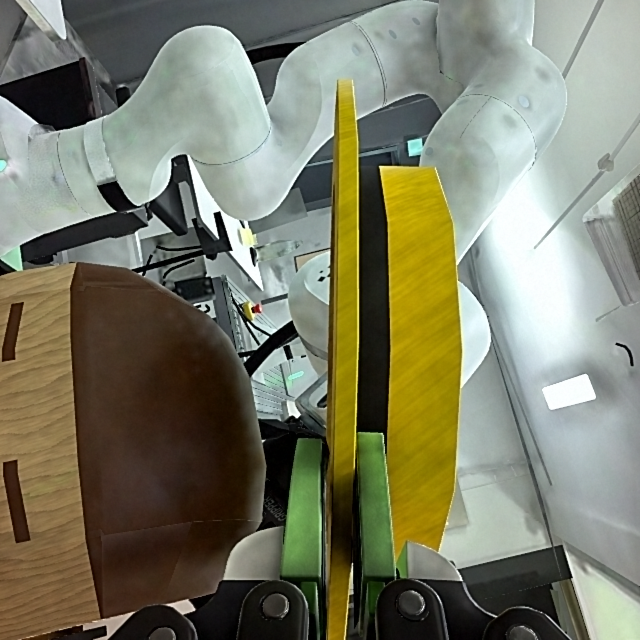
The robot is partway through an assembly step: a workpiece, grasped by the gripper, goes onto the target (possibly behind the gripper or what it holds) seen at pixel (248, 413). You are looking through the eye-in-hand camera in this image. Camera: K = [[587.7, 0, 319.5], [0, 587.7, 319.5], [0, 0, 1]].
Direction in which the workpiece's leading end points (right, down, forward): [-1.00, -0.02, 0.01]
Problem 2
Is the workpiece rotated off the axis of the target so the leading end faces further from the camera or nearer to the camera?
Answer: Nearer
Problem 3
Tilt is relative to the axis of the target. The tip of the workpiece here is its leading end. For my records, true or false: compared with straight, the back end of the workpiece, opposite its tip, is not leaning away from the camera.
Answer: False
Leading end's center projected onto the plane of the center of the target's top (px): (233,386)
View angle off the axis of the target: 78 degrees
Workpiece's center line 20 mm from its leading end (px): (381,362)
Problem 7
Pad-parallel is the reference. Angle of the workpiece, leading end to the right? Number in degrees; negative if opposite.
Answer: -89
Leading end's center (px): (329,361)
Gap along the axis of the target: 39 mm
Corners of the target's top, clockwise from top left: (225,346), (250,372), (269,476), (245,465)
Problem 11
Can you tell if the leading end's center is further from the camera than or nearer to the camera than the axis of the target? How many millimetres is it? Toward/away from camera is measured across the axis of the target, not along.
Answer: Nearer, 15 mm
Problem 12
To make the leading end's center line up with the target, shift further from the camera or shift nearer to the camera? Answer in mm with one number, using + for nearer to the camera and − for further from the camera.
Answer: -15
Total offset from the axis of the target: 19 mm
